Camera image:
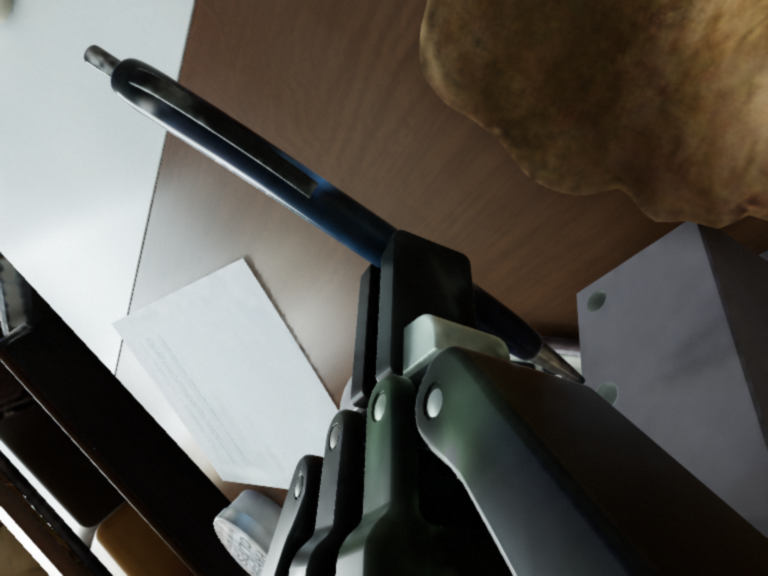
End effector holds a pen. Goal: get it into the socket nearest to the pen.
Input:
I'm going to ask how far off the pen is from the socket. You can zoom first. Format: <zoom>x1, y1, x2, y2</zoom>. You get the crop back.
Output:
<zoom>460, 280, 640, 460</zoom>
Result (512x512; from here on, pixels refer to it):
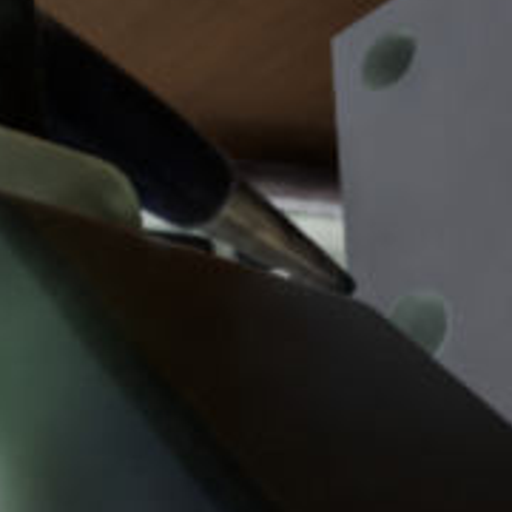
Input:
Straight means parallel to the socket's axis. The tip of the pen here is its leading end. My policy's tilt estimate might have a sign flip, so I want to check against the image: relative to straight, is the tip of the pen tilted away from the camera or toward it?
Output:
The tip is tilted toward the camera.
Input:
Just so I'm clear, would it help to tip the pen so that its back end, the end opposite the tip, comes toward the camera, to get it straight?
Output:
Yes
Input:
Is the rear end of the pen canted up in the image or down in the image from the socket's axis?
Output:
up
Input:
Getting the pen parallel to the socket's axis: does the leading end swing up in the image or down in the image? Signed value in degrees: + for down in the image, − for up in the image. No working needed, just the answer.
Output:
-6
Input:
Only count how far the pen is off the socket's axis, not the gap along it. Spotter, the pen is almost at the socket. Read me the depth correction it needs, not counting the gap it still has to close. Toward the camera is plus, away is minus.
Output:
-1.8 mm
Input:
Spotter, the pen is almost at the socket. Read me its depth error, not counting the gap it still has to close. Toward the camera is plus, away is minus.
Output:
+1.8 mm
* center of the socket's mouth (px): [414, 330]
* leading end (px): [351, 291]
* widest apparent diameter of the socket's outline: 80 px
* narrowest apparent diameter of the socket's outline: 58 px
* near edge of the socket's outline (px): [441, 344]
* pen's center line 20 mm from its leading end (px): [185, 179]
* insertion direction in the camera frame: [0.87, 0.44, 0.24]
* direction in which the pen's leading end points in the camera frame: [0.83, 0.54, 0.15]
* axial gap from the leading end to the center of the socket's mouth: 9.7 mm
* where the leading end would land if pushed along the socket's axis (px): [429, 330]
